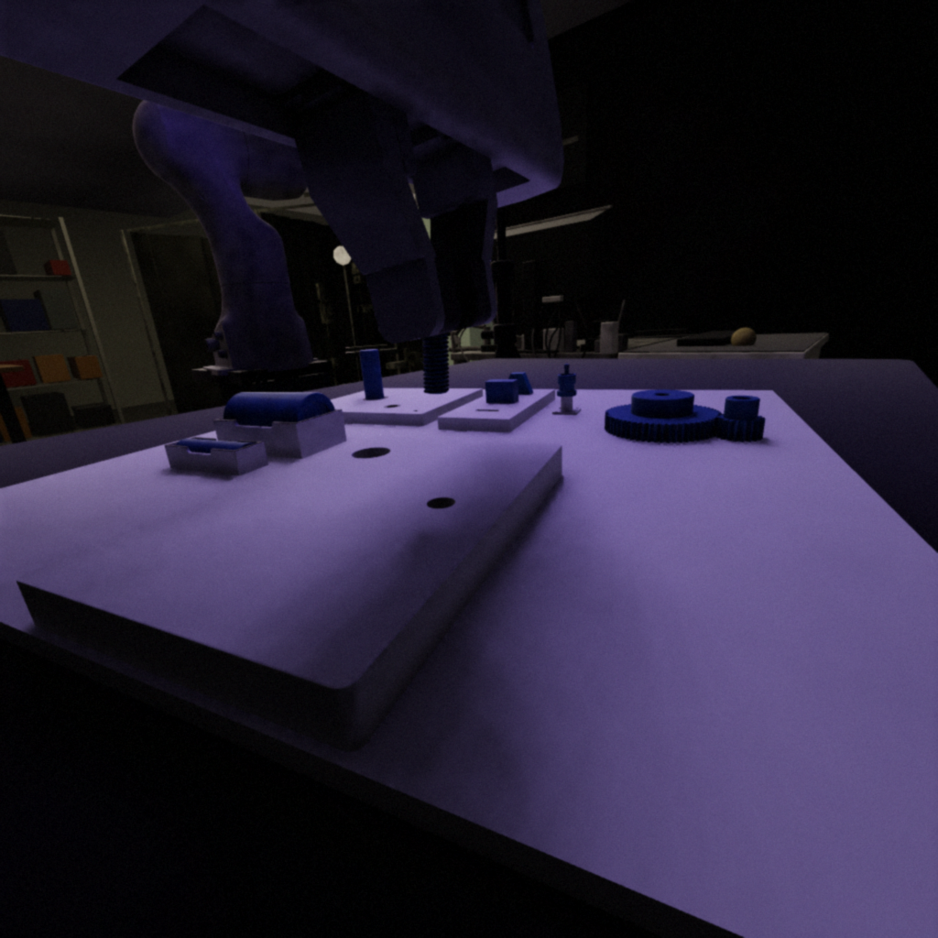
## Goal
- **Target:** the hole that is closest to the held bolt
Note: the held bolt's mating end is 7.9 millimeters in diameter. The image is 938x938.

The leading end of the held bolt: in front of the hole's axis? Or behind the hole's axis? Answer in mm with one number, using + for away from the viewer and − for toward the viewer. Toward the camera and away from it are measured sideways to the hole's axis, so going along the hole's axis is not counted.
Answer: 7.2
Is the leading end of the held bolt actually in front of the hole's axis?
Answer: No
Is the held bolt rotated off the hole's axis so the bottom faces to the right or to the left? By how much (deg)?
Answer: Left, 4°
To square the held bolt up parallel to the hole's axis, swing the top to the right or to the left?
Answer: Left
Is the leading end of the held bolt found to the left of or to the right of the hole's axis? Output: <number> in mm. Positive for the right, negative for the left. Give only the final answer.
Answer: 1.6
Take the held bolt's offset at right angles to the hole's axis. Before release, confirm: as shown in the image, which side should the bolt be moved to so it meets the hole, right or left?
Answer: Left
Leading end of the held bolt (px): [436, 391]
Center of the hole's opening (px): [440, 502]
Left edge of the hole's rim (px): [426, 503]
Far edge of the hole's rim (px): [440, 497]
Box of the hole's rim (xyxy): [427, 497, 454, 508]
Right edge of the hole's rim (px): [455, 501]
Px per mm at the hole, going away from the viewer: 1.2
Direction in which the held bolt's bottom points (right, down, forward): [-0.01, 0.93, 0.37]
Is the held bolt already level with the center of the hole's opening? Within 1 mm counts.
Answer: No
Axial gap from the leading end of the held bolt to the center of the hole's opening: 34.1 mm
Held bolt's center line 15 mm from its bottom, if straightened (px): [432, 341]
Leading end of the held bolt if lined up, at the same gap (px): [431, 395]
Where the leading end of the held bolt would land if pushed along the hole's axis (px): [445, 494]
